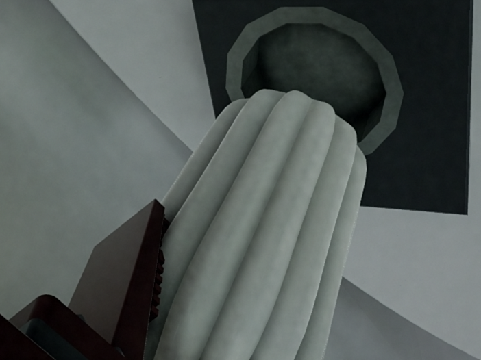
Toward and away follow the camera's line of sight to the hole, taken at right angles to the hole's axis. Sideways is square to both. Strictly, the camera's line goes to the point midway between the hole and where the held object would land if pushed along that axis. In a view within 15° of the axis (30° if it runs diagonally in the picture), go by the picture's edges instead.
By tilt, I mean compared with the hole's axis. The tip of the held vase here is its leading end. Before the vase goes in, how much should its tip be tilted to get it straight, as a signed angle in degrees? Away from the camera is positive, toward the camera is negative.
+4°

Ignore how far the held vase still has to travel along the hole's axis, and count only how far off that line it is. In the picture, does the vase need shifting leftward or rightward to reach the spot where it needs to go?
It needs shifting leftward.

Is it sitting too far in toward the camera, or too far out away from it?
Too far out away from it

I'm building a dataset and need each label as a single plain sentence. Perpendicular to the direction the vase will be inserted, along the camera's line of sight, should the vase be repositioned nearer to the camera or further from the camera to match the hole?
It should be repositioned nearer to the camera.
